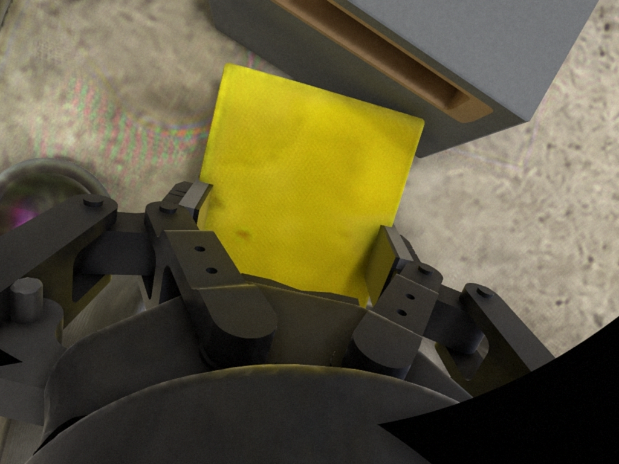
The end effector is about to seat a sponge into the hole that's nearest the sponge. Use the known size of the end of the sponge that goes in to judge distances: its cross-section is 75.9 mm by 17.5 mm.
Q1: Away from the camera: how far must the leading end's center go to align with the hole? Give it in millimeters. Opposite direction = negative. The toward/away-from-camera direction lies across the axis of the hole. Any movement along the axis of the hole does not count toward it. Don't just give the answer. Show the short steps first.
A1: Leading end at (328, 92), hole at (361, 41)
Gap along the axis ≈ 12.5 mm
Pushed straight in, it lands at (345, 63)
Its miss has a component of 27.6 px away from the camera
Scale that way ≈ 1.31 px/mm
Offset = 27.6 / 1.31 = 21.1 mm
Final answer: -21.1
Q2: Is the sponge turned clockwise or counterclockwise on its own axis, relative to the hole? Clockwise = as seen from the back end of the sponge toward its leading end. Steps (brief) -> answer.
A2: Across its leading end, its midline runs from (227, 62) to (420, 119)
Matched to the hole, that would run from (228, 63) to (422, 119)
So it's rolled about 4° clockwise
Final answer: clockwise
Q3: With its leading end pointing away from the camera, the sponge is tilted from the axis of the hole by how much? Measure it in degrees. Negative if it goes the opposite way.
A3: -14
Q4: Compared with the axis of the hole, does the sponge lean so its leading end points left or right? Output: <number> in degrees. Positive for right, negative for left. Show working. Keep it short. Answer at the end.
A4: Leading end at (328, 92)
50 mm back along its center line: (294, 219)
If it were straight, that would be at (259, 208)
The difference has a component of 36.1 px right
At about 2.62 px/mm, that's 36.1 / 2.62 = 13.8 mm
Its back end leans asin(13.8 / 50) = 16° that way, so its leading end points left
Final answer: -16
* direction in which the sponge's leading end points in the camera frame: [0.26, -0.93, -0.24]
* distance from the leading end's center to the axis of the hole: 21.0 mm
